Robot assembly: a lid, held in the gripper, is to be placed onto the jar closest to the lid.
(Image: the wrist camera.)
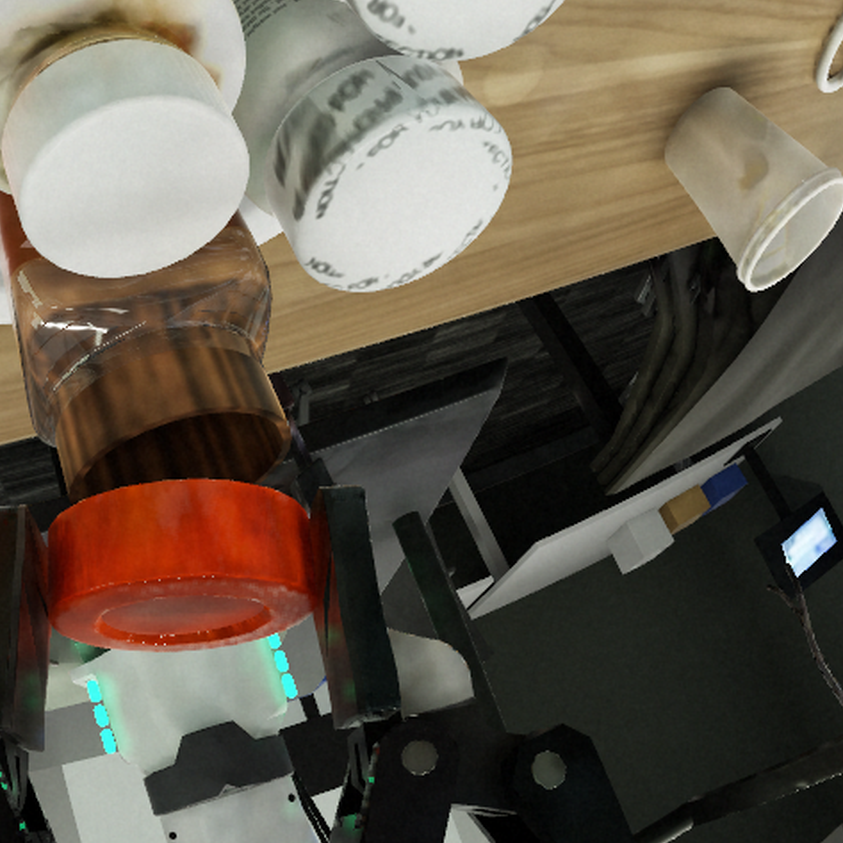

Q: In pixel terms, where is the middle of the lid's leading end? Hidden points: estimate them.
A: [178, 536]
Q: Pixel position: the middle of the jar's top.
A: [183, 474]
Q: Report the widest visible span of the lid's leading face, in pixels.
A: 261 px
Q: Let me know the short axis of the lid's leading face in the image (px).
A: 99 px
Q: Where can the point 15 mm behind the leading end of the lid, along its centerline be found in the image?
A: [183, 620]
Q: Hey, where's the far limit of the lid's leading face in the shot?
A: [192, 577]
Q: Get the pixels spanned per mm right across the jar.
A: 6.3
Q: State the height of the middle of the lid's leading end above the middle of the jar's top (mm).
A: 5 mm
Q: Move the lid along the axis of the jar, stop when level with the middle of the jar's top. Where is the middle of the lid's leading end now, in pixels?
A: [169, 507]
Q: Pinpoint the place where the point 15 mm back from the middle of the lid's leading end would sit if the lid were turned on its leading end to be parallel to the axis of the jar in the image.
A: [204, 617]
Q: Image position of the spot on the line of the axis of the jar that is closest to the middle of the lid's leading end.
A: [193, 503]
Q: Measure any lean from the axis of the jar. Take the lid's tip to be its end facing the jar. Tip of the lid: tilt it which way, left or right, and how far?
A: 13° to the left
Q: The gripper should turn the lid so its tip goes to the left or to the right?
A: So the tip goes to the left.
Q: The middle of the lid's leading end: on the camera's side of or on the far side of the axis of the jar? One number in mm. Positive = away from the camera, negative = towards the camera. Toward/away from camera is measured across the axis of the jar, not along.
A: +11
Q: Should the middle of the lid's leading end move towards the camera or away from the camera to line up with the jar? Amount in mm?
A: towards, 11 mm
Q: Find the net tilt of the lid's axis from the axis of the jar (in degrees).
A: 13°
